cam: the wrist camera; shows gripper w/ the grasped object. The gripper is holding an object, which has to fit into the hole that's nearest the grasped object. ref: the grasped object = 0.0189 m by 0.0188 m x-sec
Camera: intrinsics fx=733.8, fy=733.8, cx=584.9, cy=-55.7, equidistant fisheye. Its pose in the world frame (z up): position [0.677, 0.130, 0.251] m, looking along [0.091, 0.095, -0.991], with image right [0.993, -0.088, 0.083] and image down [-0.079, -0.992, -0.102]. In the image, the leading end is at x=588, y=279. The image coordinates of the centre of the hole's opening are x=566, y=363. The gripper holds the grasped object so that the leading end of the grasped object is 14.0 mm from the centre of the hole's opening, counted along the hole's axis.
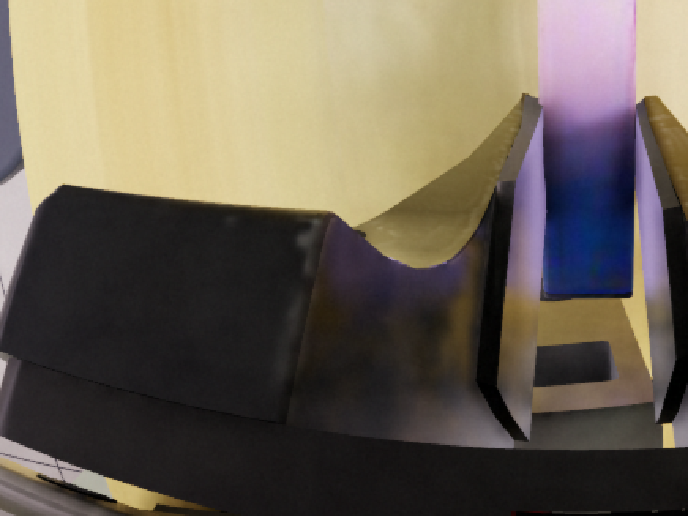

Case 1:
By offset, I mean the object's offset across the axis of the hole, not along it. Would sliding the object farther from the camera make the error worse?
Yes
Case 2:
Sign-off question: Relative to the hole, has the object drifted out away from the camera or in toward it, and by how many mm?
Out away from the camera, 13.5 mm
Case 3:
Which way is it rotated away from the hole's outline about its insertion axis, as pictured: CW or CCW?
CW
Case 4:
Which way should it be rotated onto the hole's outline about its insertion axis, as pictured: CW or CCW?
CCW
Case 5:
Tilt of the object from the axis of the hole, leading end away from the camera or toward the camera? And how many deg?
Away, 8°
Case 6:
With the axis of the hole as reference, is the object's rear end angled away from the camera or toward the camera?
Toward
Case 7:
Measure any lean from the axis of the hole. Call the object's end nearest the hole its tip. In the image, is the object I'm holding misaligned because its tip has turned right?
No
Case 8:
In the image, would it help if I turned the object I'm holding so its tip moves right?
Yes
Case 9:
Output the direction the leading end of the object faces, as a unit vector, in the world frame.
[-0.07, -0.99, -0.14]
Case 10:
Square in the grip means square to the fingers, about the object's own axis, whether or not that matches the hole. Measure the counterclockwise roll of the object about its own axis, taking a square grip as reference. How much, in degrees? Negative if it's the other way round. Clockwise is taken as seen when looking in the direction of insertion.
0
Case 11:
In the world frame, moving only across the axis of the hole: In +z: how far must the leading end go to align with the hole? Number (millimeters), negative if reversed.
13.2
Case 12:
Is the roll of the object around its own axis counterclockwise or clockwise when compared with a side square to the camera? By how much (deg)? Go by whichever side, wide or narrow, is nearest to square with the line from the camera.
0°
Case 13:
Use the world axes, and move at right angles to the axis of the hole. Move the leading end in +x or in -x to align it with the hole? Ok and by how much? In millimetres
-x, 6.4 mm
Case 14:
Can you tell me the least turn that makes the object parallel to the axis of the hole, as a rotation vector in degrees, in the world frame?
[-8, 0, 2]
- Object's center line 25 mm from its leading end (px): x=587, y=175
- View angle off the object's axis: 62°
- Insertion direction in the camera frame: [0.06, 0.99, -0.10]
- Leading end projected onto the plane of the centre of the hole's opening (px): x=592, y=335
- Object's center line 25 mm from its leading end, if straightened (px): x=581, y=171
